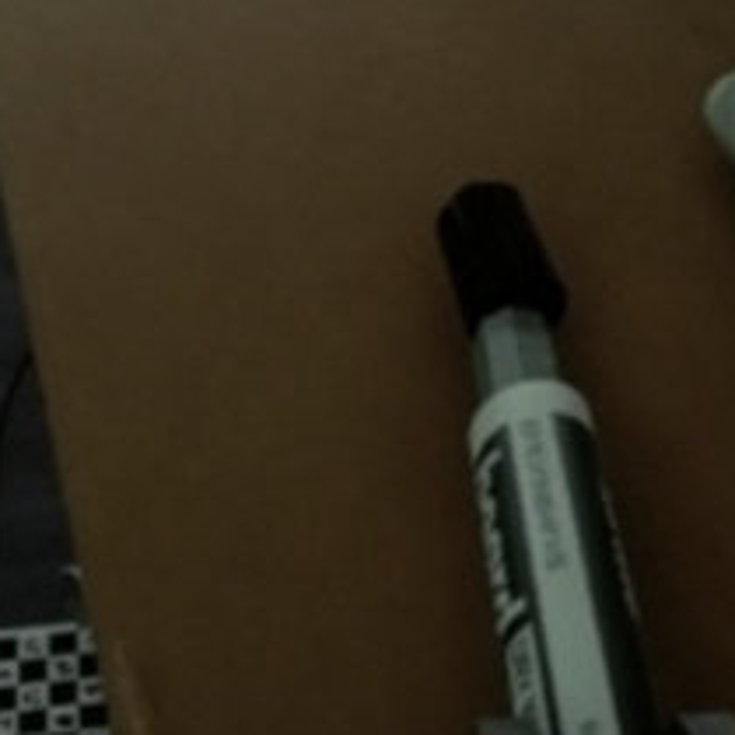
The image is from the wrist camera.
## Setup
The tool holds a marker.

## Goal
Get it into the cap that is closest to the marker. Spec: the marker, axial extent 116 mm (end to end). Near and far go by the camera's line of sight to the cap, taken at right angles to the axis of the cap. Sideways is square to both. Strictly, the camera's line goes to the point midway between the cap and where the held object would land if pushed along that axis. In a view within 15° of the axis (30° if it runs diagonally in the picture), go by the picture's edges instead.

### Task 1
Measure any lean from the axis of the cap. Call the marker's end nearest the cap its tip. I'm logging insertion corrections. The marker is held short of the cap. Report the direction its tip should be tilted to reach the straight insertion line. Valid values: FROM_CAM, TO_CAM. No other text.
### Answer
TO_CAM

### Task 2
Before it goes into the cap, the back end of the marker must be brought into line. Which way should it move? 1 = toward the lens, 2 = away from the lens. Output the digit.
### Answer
2

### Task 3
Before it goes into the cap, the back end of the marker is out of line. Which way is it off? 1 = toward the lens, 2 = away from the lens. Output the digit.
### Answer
1

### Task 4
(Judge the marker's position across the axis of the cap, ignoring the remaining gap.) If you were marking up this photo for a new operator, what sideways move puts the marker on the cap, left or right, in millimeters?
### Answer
Right, 2.2 mm

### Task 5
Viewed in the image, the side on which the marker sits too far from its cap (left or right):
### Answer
Left

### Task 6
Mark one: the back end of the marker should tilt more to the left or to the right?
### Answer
right
